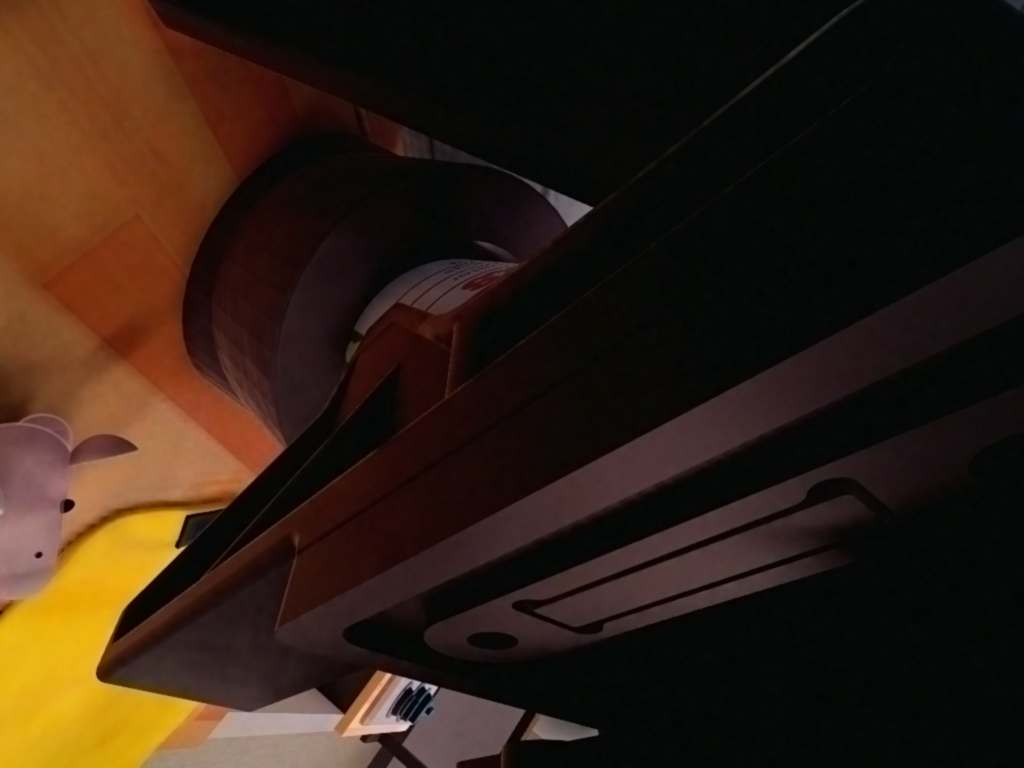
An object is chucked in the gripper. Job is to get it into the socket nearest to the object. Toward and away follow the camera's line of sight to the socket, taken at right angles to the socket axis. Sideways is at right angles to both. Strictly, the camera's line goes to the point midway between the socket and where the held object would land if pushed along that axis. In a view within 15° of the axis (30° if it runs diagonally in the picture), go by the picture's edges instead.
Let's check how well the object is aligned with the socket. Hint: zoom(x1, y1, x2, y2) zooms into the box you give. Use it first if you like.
zoom(200, 150, 640, 590)
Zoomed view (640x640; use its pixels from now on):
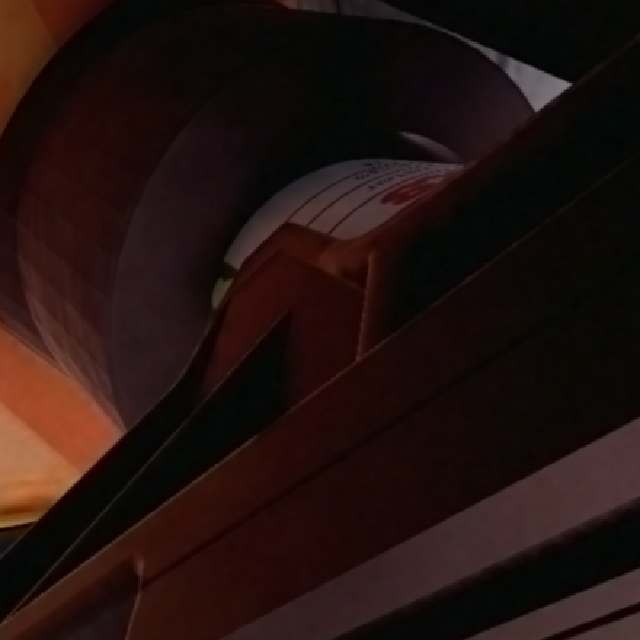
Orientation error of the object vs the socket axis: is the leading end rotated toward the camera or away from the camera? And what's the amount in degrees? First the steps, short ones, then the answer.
Leading end at (375, 328)
10 mm back along its center line: (395, 339)
If it were straight, that would be at (405, 345)
The difference has a component of 10.0 px toward the camera
At about 4.05 px/mm, that's 10.0 / 4.05 = 2.5 mm
Its back end leans asin(2.5 / 10) = 14° that way, so its leading end points away from the camera
Answer: Away, 14°
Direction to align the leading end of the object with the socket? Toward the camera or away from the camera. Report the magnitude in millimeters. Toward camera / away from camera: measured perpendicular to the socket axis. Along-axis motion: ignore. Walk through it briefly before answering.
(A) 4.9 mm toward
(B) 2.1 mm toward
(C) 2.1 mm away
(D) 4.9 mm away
Leading end at (375, 328), socket at (377, 301)
Gap along the axis ≈ 10.0 mm
Pushed straight in, it lands at (349, 313)
Its miss has a component of 18.9 px toward the camera
Scale that way ≈ 3.86 px/mm
Offset = 18.9 / 3.86 = 4.9 mm
Answer: D
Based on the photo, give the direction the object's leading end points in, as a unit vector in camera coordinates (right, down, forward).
[-0.45, -0.21, 0.87]
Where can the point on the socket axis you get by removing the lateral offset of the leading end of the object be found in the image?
(404, 316)
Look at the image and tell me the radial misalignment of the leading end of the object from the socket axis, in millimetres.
6.9 mm
